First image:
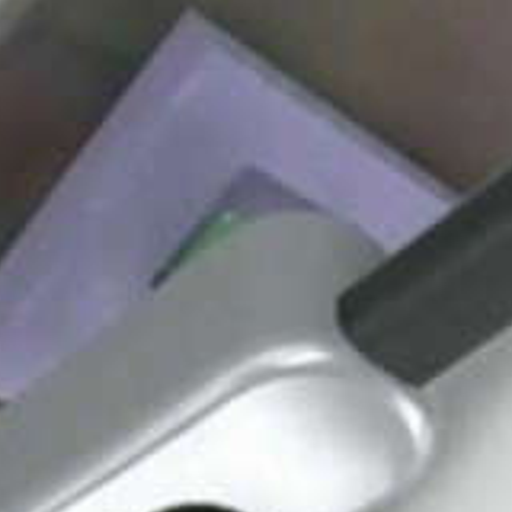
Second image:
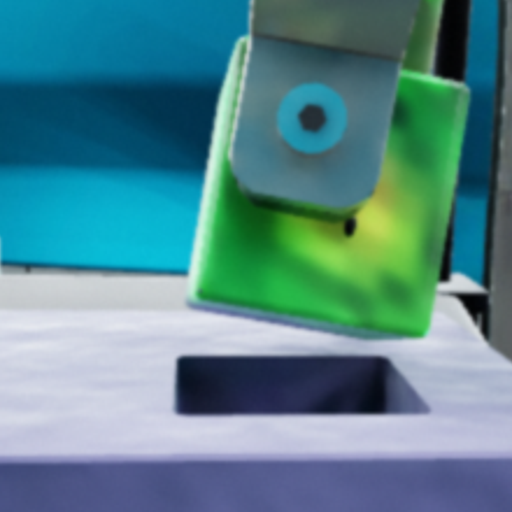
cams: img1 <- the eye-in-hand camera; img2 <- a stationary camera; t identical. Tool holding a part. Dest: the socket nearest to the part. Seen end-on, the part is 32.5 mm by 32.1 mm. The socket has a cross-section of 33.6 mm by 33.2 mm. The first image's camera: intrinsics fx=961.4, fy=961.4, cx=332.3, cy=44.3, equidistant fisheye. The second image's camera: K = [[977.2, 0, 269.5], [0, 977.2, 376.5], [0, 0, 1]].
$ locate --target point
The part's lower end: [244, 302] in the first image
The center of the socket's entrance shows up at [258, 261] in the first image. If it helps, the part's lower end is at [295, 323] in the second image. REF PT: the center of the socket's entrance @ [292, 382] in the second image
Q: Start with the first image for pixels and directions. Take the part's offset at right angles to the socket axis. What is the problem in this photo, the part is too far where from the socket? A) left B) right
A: A
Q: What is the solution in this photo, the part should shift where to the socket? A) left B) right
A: B
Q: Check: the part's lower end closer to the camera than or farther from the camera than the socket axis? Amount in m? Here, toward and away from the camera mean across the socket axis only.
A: farther, 0.0025 m
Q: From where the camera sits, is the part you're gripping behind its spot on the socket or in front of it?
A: Behind
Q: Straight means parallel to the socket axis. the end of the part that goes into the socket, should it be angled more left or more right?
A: left
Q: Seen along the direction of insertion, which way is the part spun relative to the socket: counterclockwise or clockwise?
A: It's spun counterclockwise.
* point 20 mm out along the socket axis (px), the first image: [287, 315]
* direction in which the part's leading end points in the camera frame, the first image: [-0.06, -0.39, 0.92]
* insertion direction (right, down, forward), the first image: [-0.33, -0.32, 0.89]
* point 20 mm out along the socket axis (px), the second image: [296, 240]
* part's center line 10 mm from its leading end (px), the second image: [306, 256]
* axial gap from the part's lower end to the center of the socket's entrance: 0.0072 m
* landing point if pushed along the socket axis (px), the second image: [294, 370]
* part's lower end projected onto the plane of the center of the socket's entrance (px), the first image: [235, 283]
